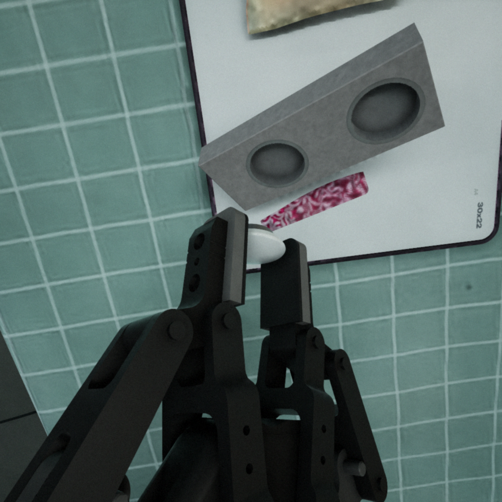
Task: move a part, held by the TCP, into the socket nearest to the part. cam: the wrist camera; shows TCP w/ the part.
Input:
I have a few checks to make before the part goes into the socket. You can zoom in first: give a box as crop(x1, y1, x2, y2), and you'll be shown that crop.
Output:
crop(160, 80, 400, 320)
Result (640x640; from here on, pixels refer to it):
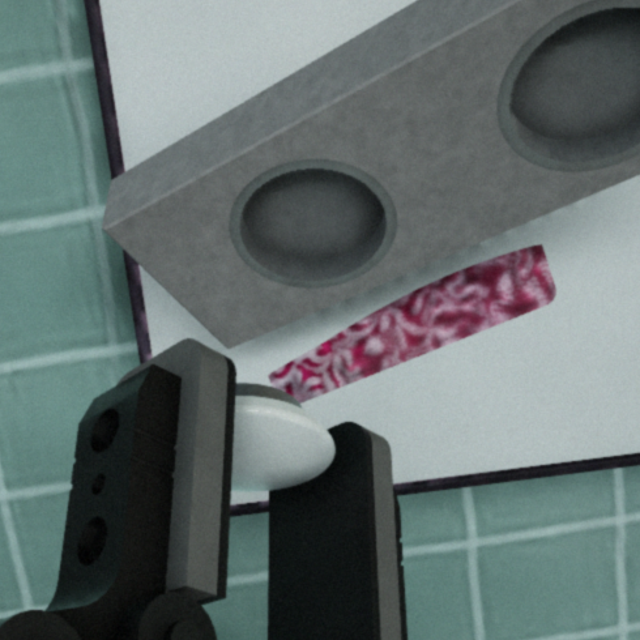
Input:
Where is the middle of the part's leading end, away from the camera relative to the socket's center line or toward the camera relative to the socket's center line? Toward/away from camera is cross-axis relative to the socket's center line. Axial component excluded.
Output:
Toward
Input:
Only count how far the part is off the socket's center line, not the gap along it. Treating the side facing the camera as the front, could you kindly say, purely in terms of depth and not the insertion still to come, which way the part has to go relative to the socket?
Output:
Toward the back
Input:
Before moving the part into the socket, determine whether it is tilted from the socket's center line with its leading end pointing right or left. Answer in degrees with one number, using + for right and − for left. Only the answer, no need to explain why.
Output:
-1.3
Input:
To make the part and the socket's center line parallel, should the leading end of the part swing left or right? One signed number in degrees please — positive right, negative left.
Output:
1.3
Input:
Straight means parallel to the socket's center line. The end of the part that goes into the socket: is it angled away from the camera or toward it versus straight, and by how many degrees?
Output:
Toward the camera, 8.0°
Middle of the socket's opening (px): (312, 228)
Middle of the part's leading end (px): (244, 412)
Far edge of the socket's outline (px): (309, 280)
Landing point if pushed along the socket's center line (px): (257, 185)
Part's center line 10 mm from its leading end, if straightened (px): (241, 463)
